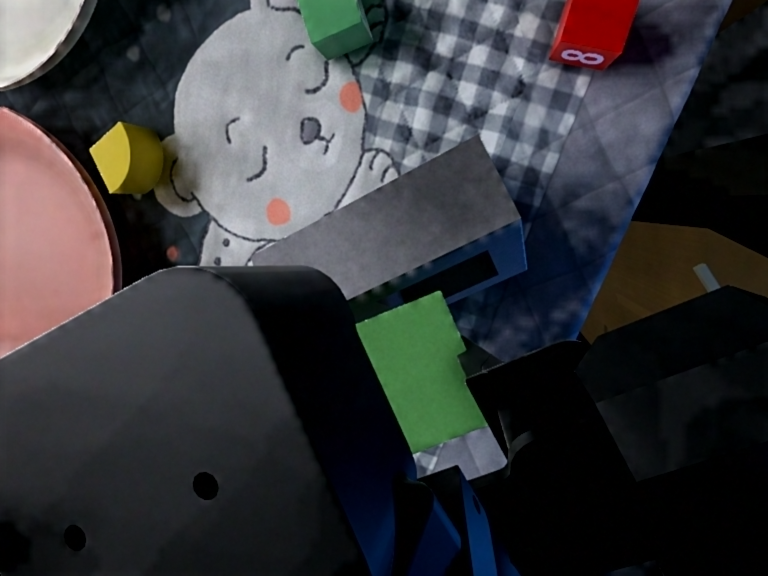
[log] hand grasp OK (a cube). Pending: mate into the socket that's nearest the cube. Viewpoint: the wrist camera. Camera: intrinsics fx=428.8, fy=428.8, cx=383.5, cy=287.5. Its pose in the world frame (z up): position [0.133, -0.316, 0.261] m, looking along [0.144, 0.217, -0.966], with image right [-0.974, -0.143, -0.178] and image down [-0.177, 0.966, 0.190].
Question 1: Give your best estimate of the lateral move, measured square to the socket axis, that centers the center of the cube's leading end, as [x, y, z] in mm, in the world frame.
[-26.2, -7.1, -22.5]

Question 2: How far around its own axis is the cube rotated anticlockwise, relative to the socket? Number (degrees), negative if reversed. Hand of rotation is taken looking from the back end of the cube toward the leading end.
-13

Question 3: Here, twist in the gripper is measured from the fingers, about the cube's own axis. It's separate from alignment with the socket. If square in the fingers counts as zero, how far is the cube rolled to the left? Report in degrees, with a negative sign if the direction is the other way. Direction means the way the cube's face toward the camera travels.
-12

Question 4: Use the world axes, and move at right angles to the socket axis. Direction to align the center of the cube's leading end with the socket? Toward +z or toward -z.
-z

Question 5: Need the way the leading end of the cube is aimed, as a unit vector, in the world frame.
[0.54, -0.75, -0.38]

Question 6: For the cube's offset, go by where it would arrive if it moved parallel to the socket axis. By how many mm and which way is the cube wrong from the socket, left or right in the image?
29.8 mm left

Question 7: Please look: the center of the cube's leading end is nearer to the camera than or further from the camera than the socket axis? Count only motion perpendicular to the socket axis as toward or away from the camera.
Nearer

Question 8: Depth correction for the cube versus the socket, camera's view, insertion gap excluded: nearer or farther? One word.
farther

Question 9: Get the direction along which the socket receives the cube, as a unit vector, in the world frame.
[0.53, -0.75, -0.38]
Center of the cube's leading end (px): (386, 325)
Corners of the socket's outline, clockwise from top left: (375, 301), (487, 249), (498, 274), (409, 314)
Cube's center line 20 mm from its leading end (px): (403, 370)
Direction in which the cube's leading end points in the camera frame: [-0.35, -0.89, 0.28]
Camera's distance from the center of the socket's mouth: 20.4 cm
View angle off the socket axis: 76°
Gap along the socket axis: 11.3 mm
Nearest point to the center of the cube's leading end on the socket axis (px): (451, 308)
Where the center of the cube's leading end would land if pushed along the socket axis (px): (377, 301)
